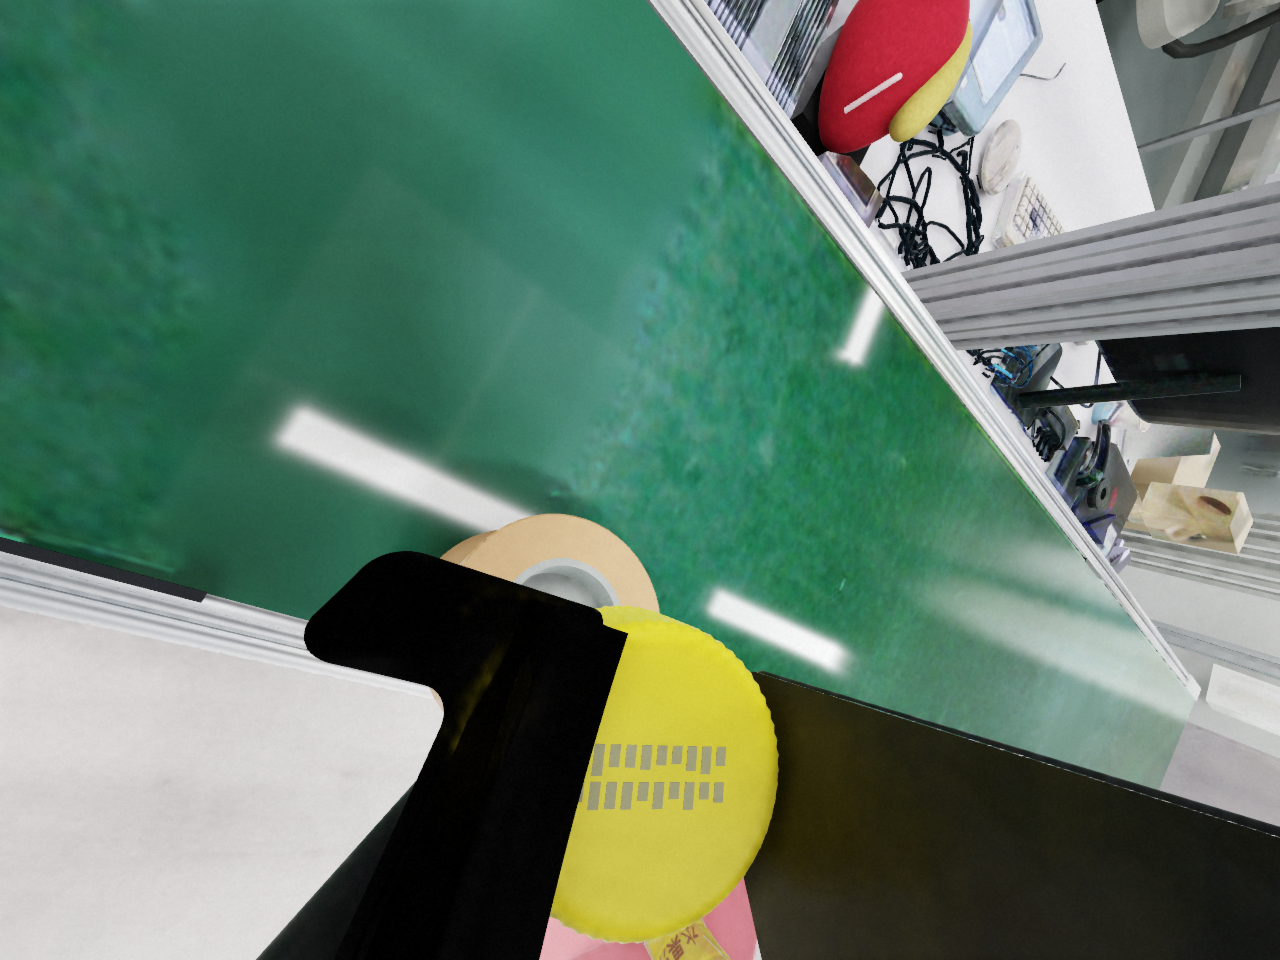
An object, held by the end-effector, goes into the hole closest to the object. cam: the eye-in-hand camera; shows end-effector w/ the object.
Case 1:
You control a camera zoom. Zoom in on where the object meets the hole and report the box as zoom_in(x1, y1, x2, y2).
zoom_in(150, 320, 790, 960)
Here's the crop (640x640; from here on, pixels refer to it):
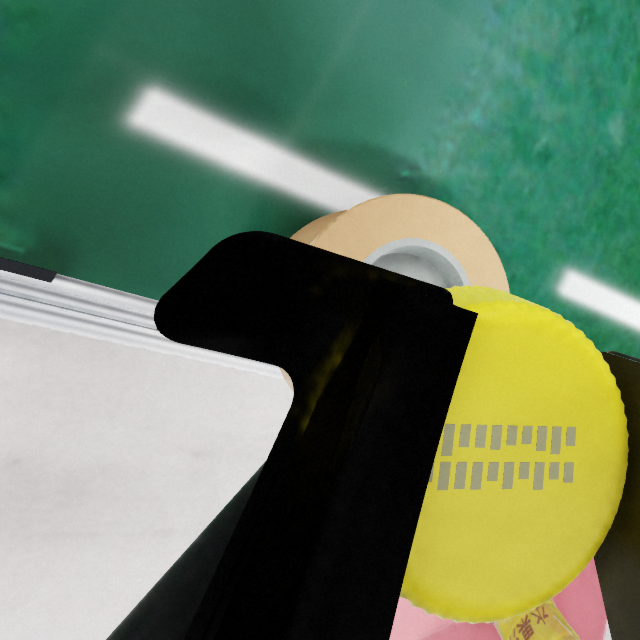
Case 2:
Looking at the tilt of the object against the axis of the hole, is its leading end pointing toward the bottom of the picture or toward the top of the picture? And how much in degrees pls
Up, 11°
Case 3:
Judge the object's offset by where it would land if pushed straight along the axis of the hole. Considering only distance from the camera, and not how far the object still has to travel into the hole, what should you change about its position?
Move it farther from the camera
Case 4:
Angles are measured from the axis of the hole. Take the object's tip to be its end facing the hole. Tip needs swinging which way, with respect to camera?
Toward the camera.
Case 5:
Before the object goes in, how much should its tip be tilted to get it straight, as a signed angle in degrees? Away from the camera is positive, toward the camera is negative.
-16°
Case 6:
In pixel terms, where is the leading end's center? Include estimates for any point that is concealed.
(465, 397)
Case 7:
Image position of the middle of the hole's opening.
(414, 304)
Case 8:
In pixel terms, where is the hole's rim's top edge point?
(413, 245)
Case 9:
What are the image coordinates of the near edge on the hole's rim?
(354, 307)
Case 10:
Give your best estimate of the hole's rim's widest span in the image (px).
125 px
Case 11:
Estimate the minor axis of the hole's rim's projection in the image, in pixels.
112 px
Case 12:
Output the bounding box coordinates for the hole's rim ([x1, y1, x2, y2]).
[354, 245, 467, 370]
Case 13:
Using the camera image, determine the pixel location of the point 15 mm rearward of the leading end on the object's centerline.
(492, 439)
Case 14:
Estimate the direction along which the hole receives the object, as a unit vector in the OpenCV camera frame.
[-0.50, 0.34, 0.79]
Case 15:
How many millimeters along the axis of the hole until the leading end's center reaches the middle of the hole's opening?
61.4 mm
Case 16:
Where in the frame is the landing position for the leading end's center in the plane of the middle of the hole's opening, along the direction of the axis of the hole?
(353, 380)
